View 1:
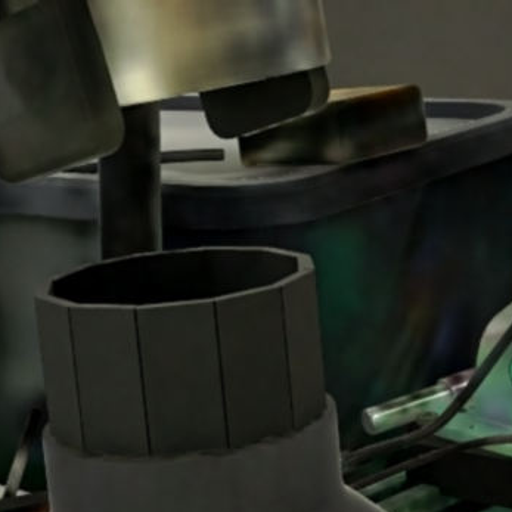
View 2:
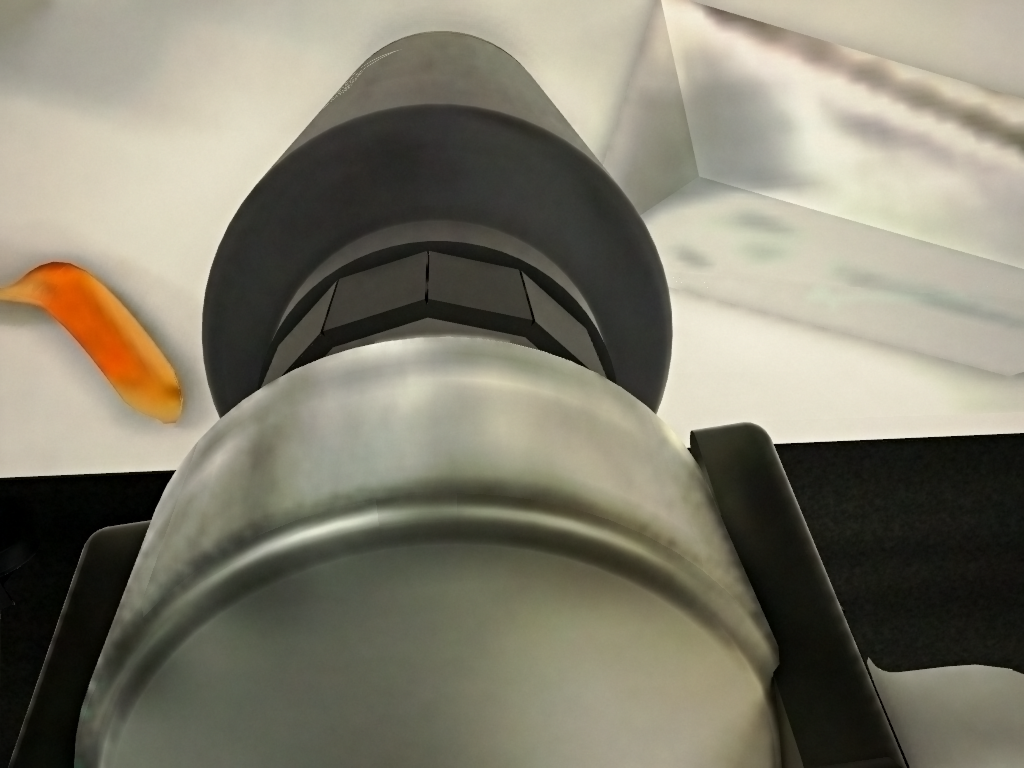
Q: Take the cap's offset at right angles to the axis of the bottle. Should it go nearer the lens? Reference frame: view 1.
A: No
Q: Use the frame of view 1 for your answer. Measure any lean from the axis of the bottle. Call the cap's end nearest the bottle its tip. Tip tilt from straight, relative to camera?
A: 4° toward the camera.
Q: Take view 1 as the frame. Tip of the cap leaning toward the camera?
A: Yes
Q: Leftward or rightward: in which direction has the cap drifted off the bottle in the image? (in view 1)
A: Rightward
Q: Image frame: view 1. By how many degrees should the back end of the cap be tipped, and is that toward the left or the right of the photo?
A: 5°, toward the right.
